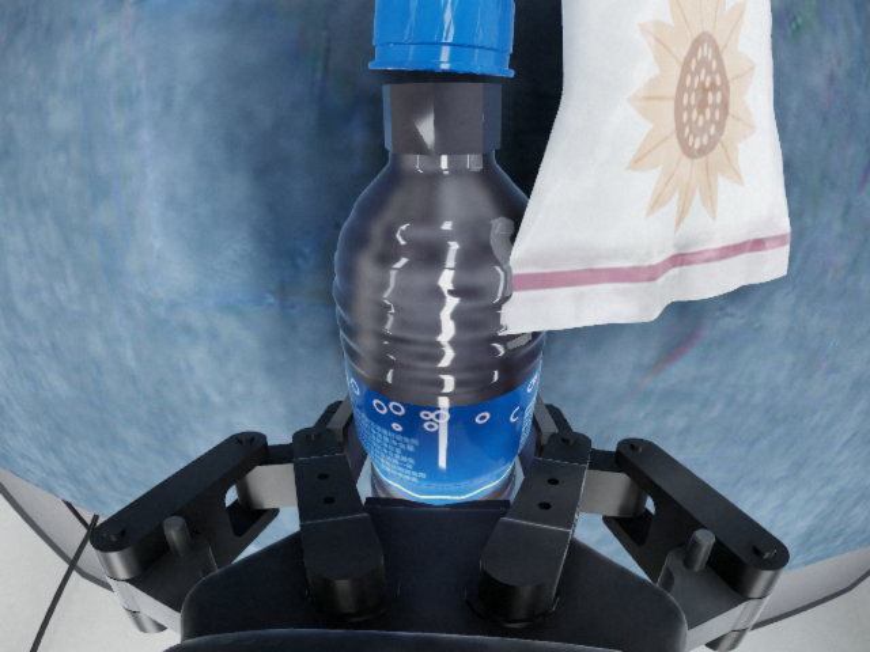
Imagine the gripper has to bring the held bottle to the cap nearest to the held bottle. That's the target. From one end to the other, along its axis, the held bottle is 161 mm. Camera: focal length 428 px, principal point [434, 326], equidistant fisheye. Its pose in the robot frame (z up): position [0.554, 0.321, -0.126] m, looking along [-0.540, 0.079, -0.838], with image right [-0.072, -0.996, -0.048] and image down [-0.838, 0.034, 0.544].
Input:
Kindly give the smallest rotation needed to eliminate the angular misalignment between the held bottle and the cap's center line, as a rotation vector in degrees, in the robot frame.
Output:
[0, -1, -4]
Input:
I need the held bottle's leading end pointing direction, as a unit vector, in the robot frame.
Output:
[1.00, -0.06, -0.02]
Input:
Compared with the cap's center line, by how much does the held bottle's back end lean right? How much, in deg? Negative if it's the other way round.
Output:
+4
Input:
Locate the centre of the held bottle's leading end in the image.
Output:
[441, 83]
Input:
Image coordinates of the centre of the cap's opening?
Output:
[441, 70]
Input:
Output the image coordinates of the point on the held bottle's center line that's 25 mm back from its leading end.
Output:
[442, 189]
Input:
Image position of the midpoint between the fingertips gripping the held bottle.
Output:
[443, 418]
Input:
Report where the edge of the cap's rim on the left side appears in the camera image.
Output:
[385, 68]
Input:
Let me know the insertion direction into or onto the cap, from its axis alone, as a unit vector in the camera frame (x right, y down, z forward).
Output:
[0.05, -0.83, -0.55]
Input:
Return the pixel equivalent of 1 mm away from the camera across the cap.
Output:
0.1
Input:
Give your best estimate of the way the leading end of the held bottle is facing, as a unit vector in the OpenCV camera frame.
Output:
[-0.01, -0.85, -0.53]
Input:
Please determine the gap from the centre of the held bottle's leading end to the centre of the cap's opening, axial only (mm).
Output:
2.9 mm
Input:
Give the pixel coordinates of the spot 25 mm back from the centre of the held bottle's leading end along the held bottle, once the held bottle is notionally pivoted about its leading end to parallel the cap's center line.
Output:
[434, 188]
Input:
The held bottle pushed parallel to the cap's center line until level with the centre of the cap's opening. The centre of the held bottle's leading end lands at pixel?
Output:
[441, 70]
